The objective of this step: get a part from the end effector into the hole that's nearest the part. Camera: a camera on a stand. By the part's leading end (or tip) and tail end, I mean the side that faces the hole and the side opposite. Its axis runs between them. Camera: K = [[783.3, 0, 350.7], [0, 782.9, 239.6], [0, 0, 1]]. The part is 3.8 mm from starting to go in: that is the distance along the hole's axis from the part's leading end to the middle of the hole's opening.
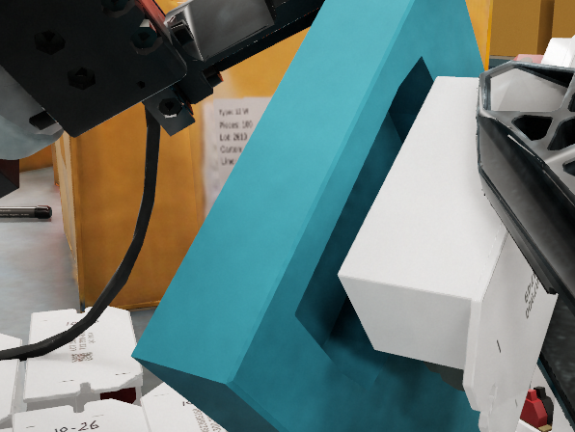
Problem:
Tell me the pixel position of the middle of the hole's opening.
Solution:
[395, 224]

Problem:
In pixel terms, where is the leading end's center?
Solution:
[425, 211]

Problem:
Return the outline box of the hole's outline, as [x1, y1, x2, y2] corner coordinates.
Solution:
[294, 36, 465, 406]

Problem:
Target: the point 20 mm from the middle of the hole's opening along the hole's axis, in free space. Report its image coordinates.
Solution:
[490, 238]

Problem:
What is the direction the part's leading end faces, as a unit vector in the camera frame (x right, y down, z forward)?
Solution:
[-0.87, -0.13, 0.47]

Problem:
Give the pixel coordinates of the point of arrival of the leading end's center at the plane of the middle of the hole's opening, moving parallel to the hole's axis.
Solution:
[408, 208]

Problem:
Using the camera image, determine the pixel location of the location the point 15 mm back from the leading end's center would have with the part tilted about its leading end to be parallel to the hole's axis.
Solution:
[495, 221]

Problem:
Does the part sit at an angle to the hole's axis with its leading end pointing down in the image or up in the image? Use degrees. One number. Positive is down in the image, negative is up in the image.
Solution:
1

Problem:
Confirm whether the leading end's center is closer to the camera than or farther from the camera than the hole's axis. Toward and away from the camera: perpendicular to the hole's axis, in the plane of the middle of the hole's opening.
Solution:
farther

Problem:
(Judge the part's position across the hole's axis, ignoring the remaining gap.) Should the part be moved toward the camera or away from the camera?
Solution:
toward the camera

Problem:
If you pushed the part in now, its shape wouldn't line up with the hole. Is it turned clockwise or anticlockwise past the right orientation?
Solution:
It's turned clockwise past it.

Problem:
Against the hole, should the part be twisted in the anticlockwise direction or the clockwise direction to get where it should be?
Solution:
anticlockwise

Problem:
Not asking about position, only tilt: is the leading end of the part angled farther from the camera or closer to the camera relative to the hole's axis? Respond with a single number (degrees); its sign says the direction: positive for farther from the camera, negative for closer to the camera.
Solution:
0

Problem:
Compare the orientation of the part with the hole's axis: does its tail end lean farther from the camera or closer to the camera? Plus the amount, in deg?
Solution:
0 deg
